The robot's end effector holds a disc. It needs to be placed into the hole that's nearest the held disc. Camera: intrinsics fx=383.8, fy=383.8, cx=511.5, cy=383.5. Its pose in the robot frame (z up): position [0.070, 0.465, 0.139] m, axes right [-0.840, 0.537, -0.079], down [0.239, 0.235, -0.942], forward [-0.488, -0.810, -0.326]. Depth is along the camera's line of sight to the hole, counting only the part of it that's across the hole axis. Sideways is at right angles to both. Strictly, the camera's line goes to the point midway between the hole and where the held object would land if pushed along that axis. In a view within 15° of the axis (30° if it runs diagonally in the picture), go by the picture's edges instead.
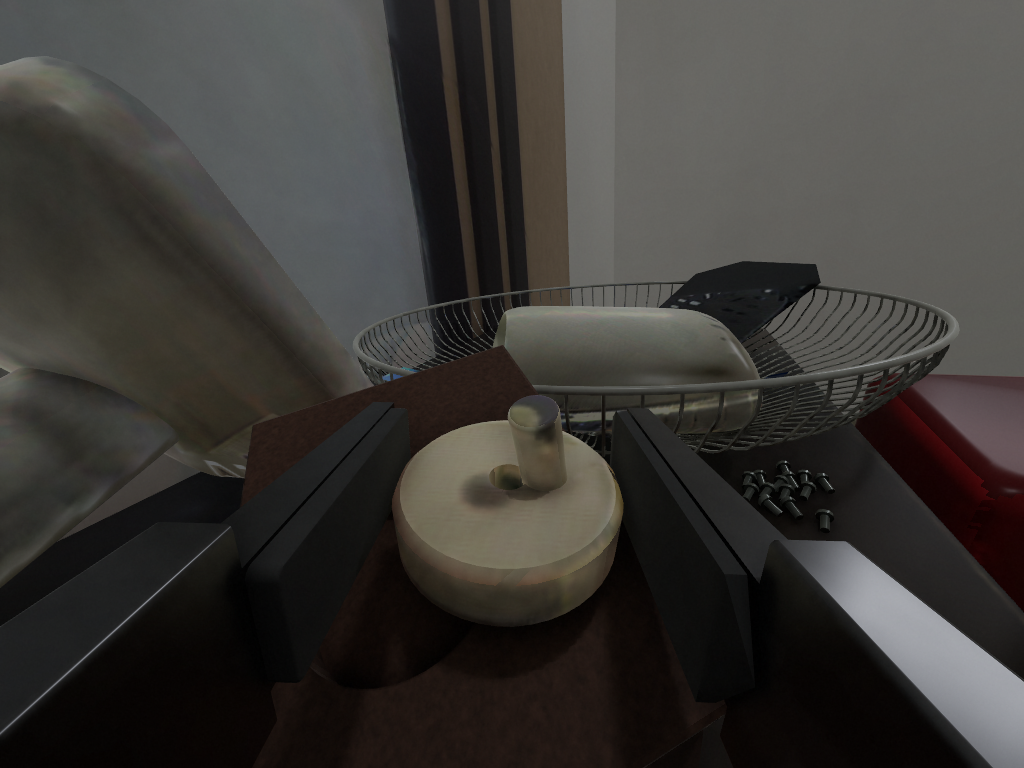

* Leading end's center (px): [507, 525]
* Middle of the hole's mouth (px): [395, 561]
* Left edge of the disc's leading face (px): [402, 564]
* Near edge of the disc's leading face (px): [569, 617]
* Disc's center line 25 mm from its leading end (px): [508, 416]
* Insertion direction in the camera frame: [0.09, 0.75, 0.66]
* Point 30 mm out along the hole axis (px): [339, 475]
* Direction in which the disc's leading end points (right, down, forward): [-0.01, 0.89, 0.45]
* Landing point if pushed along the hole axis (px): [511, 543]
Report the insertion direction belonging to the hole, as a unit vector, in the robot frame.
[-0.22, -0.30, -0.93]
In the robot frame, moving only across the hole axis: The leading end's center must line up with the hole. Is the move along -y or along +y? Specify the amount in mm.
-y, 11.6 mm
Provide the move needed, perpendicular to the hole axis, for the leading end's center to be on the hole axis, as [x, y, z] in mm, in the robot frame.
[21.1, -11.6, -1.2]
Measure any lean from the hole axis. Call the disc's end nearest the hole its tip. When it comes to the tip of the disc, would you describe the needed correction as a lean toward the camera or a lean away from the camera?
Away
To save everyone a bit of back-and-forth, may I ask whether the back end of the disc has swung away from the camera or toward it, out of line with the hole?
Away
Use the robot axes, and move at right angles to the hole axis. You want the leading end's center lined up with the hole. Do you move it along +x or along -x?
+x
